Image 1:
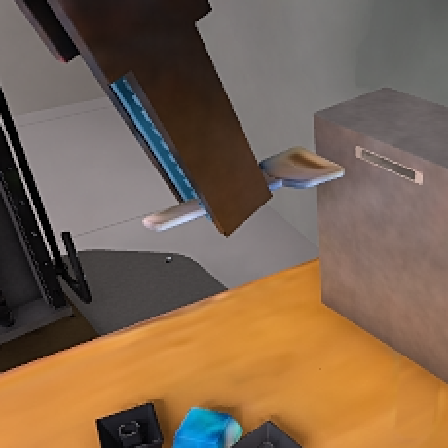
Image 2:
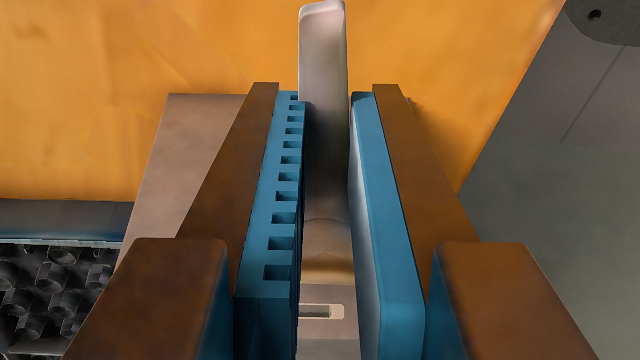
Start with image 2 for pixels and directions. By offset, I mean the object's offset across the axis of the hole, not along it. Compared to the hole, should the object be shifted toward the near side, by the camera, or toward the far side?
Toward the far side, 5.4 mm.
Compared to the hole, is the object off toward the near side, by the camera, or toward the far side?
Toward the near side, 5.4 mm.
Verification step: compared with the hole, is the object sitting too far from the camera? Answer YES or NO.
NO
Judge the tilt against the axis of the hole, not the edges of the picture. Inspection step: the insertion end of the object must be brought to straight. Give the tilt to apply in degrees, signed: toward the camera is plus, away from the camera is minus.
2°
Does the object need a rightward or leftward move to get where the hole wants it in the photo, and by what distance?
Leftward, 9.7 mm
